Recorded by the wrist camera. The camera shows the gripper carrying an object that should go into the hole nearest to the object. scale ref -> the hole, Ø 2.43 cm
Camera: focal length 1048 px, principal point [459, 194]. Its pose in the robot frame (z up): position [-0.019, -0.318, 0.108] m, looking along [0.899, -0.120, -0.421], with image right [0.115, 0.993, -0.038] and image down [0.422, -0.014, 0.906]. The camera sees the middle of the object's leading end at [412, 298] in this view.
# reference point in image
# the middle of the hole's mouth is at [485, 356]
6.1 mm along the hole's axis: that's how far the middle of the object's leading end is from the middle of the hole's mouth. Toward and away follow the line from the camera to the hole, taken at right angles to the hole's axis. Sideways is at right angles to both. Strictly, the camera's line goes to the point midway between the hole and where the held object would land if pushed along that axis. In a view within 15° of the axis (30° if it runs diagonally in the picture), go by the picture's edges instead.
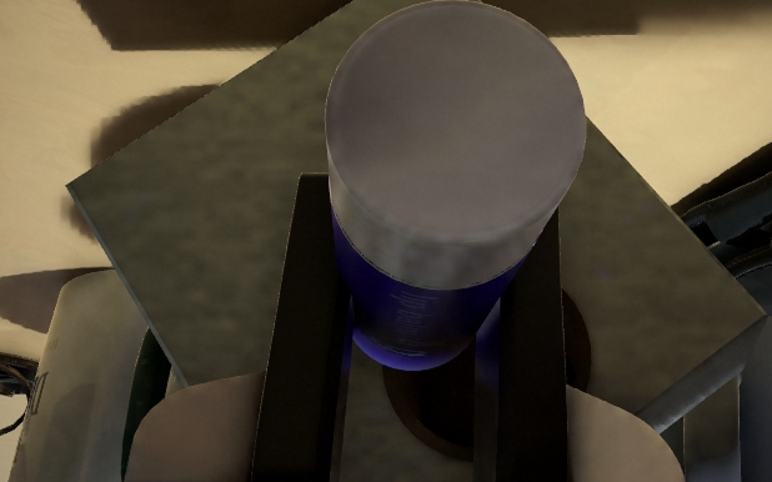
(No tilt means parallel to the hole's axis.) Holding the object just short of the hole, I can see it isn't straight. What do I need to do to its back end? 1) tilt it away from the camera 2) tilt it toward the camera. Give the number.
1

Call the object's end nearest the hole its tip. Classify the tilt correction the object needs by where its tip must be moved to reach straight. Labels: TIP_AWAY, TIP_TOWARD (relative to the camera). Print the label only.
TIP_TOWARD

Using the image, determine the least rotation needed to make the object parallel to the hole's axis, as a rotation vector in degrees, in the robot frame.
[0, -8, 12]

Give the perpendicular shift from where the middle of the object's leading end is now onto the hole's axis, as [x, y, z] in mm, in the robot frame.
[0.0, 9.2, 6.0]

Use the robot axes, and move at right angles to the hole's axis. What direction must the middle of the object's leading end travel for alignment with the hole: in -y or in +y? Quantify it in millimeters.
+y, 9 mm

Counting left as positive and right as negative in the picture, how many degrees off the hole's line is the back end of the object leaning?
-8°

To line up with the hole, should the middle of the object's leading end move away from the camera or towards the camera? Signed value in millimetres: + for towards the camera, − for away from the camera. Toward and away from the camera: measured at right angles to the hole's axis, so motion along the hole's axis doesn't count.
9

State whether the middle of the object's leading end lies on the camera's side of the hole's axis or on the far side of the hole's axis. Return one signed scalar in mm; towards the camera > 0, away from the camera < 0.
-9

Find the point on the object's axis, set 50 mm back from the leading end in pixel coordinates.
[440, 186]

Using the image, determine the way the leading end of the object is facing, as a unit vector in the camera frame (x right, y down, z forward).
[-0.09, 0.29, 0.95]

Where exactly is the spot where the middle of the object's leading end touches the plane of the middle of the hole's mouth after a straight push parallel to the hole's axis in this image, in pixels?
[419, 313]
